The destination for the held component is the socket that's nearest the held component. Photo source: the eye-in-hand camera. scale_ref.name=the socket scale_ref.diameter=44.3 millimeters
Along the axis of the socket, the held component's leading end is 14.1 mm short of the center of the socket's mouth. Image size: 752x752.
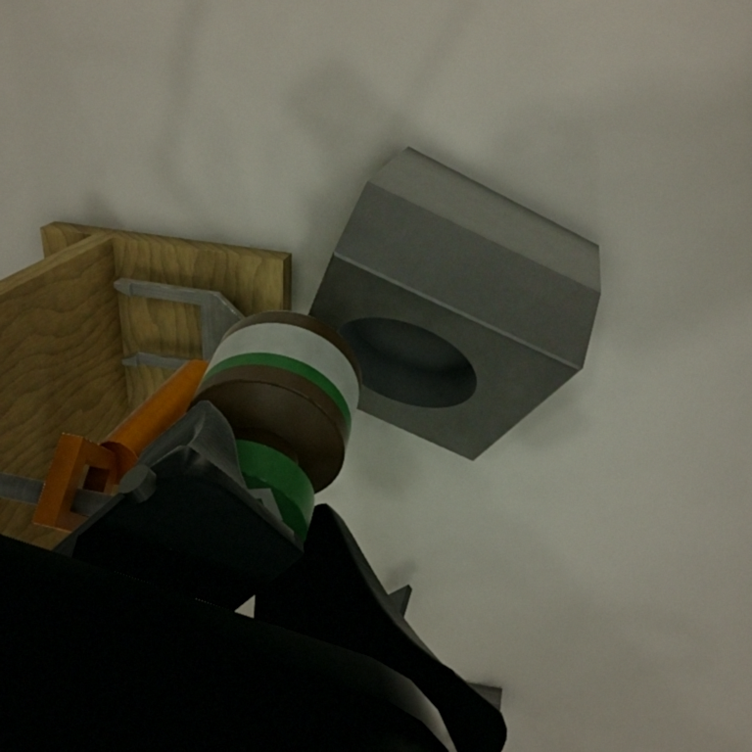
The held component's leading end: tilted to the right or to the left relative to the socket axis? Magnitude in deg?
left, 5.0 degrees

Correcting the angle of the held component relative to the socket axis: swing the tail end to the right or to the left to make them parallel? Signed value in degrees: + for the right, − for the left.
-5.0
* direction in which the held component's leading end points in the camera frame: [0.13, -0.61, 0.78]
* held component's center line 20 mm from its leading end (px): (274, 414)
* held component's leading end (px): (290, 368)
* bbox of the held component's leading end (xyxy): [220, 307, 361, 423]

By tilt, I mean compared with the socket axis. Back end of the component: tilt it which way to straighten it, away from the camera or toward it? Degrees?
Away from the camera, 22.7°

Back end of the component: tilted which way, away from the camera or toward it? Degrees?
Toward the camera, 22.7°
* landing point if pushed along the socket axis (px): (308, 330)
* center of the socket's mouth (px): (403, 365)

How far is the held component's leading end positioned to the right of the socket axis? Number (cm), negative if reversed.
-2.98

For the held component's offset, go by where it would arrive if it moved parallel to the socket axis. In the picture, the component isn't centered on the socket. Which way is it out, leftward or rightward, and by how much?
Leftward, 29.8 mm
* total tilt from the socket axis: 23.2 degrees
